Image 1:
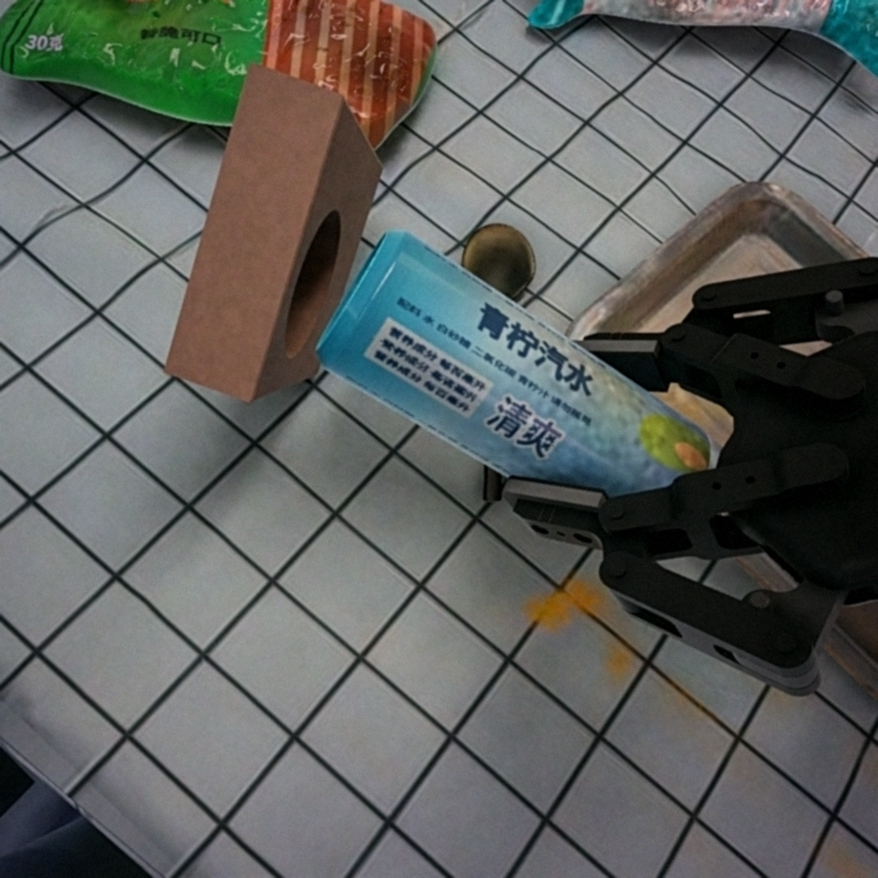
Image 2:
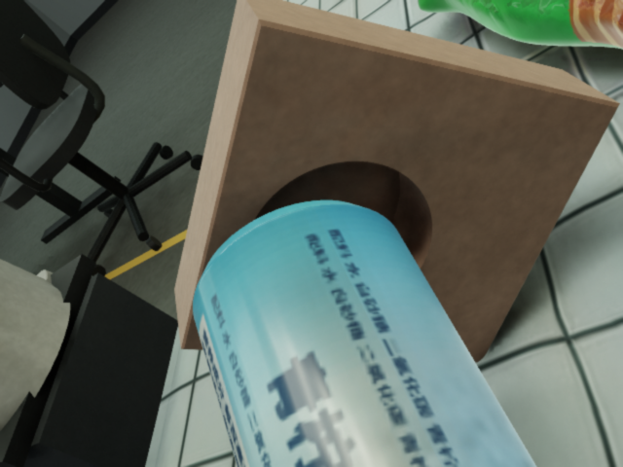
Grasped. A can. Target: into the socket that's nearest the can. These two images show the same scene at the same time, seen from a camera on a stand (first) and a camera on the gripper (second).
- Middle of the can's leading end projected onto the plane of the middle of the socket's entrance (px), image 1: [305, 274]
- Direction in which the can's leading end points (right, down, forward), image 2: [-0.34, -0.72, 0.60]
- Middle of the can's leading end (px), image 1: [350, 291]
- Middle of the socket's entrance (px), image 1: [314, 285]
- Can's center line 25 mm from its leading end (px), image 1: [414, 331]
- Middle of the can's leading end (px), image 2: [293, 267]
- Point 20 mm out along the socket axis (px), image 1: [366, 304]

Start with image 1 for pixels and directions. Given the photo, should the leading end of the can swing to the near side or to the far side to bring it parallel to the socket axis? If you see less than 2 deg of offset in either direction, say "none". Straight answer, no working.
Far side

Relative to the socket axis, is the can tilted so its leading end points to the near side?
Yes
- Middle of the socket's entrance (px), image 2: [340, 249]

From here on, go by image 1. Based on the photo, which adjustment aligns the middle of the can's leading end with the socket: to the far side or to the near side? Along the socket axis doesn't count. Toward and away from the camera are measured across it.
Far side

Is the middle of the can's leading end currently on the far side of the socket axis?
No
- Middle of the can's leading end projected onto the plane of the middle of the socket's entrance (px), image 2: [280, 233]
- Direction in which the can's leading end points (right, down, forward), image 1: [-0.83, -0.49, -0.25]
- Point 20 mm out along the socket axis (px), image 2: [362, 292]
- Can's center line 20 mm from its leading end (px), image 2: [322, 333]

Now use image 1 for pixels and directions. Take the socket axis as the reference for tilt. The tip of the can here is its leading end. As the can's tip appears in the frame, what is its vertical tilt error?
Tip tilted up

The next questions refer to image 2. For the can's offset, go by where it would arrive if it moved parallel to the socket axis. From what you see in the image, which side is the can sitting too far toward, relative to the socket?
The left

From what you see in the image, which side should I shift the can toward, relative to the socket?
The right
